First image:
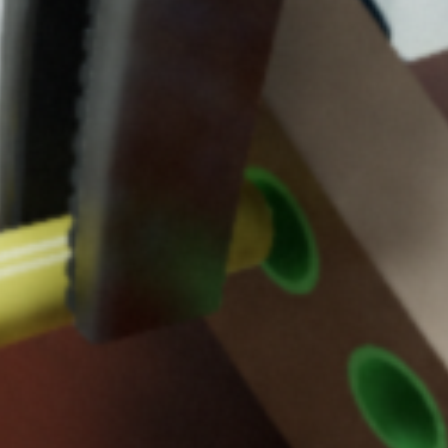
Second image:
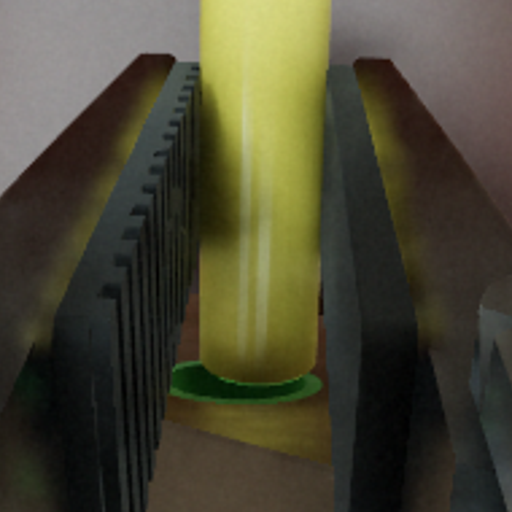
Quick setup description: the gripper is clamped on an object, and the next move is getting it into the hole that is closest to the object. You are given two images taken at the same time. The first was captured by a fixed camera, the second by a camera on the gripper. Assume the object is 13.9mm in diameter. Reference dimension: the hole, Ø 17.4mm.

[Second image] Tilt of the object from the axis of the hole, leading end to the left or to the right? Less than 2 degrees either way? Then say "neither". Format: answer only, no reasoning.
neither

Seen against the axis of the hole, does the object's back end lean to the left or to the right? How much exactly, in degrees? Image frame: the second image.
left, 1.2 degrees

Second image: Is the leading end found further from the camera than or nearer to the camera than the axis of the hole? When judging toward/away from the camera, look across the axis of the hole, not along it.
nearer

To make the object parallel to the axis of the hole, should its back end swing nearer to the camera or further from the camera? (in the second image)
further

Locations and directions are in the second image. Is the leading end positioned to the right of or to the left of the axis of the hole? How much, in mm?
right, 2.7 mm

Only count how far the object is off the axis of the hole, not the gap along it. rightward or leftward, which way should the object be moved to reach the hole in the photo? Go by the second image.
leftward
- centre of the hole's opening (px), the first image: (274, 231)
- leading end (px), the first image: (254, 217)
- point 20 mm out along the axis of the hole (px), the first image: (169, 287)
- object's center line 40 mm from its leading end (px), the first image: (23, 282)
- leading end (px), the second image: (257, 371)
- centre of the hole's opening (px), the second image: (235, 380)
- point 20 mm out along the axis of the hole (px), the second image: (241, 218)
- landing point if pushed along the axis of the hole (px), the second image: (257, 385)
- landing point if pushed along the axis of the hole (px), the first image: (263, 213)

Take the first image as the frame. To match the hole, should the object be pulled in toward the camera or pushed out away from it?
Pulled in
